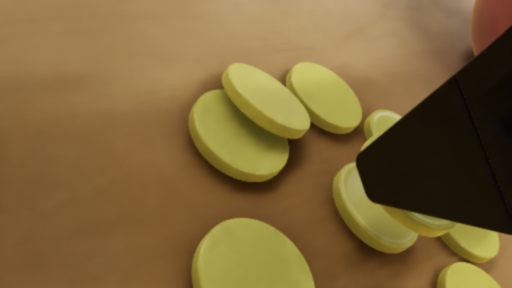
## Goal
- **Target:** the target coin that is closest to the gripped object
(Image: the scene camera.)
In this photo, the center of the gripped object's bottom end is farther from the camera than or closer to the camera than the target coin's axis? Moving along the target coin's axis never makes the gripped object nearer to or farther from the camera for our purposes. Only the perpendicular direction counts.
closer

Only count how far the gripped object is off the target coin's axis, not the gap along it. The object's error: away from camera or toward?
Toward the camera.
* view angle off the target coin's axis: 56.2°
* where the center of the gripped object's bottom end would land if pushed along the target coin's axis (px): x=362, y=219
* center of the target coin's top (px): x=380, y=202
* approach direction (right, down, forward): [-0.50, 0.59, 0.63]
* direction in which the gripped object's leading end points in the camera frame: [-0.49, 0.60, 0.63]
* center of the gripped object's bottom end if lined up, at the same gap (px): x=421, y=169
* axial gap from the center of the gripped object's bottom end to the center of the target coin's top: 17 mm
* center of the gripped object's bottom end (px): x=405, y=185
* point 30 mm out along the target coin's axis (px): x=460, y=138
